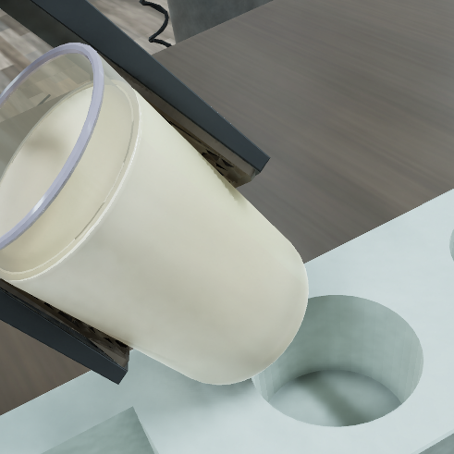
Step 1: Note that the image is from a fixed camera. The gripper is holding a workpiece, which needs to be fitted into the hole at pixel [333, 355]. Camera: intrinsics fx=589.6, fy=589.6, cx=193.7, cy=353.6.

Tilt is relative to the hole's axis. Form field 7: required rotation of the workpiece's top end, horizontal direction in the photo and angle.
Right, 27°

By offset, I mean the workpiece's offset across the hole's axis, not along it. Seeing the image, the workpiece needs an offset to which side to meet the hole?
The right

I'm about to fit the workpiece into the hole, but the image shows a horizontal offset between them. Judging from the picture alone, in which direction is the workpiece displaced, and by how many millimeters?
Left, 27.0 mm.

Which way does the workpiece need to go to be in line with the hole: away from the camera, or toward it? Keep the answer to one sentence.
It needs to go toward the camera.

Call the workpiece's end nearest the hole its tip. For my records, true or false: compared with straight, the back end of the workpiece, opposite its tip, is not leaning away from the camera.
True

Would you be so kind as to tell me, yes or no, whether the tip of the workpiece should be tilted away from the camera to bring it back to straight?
No
